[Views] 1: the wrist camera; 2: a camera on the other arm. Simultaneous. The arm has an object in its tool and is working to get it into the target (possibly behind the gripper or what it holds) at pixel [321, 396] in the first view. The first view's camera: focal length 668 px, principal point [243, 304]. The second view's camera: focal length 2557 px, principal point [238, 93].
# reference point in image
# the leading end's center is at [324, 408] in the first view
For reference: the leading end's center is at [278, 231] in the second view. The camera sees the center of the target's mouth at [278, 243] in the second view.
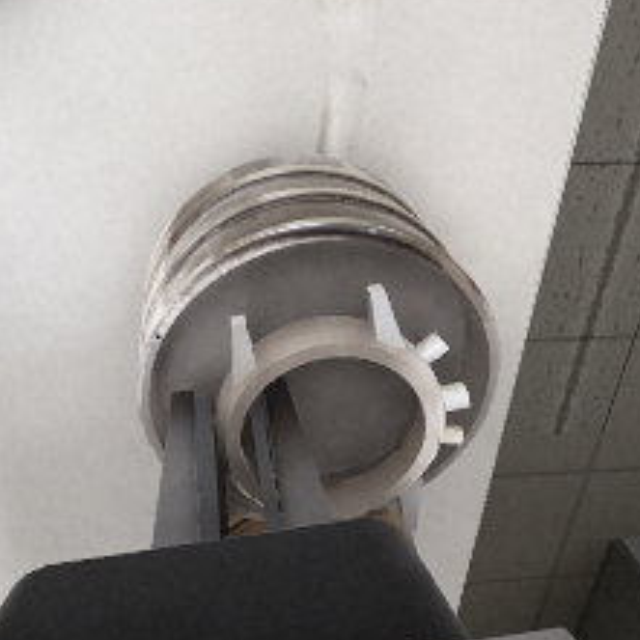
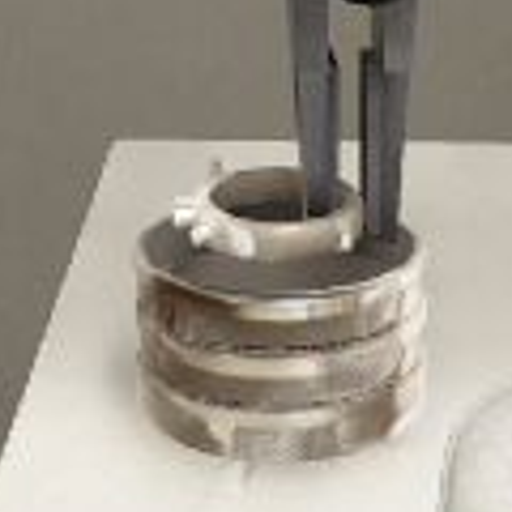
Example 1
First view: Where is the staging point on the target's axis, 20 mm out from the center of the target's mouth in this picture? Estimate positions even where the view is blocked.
[343, 471]
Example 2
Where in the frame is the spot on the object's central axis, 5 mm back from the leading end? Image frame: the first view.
[329, 424]
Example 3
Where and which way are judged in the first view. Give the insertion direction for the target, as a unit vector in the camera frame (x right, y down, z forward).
[-0.08, -0.49, 0.87]
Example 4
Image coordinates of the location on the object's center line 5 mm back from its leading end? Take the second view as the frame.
[278, 211]
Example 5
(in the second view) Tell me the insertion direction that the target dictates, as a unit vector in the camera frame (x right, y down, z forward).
[0.01, 0.96, 0.29]
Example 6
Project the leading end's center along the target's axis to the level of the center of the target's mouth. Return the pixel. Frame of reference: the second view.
[278, 242]
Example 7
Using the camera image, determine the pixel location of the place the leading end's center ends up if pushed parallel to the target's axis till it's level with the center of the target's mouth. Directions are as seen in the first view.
[321, 398]
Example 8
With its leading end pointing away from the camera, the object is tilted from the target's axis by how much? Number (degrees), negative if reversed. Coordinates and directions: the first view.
3.3
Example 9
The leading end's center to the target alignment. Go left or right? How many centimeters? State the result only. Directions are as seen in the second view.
0.01 cm right
